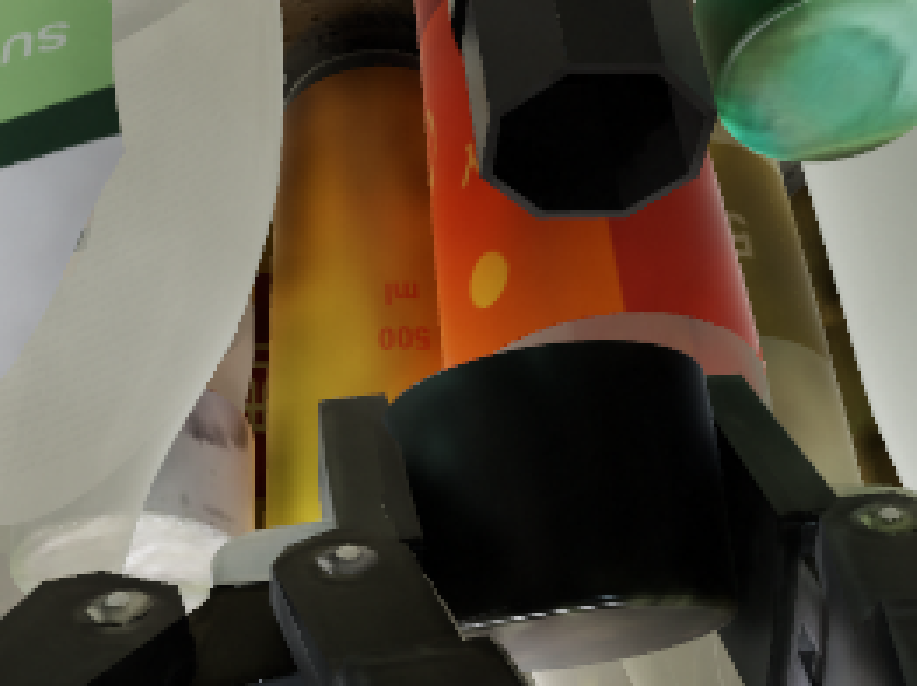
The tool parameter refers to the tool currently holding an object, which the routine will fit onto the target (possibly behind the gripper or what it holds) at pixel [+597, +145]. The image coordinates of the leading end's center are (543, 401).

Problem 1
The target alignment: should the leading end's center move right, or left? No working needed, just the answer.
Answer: Right
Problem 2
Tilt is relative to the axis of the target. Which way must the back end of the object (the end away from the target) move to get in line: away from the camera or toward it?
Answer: Toward it
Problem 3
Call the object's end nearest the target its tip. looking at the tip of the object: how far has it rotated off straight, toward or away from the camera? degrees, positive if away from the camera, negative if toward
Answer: -13.0°
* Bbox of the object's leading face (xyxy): [382, 337, 704, 454]
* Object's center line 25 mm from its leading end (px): (575, 637)
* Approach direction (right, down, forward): [0.00, -0.81, 0.58]
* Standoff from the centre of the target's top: 33.6 mm
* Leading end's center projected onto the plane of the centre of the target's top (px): (509, 157)
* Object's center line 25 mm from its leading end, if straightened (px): (570, 621)
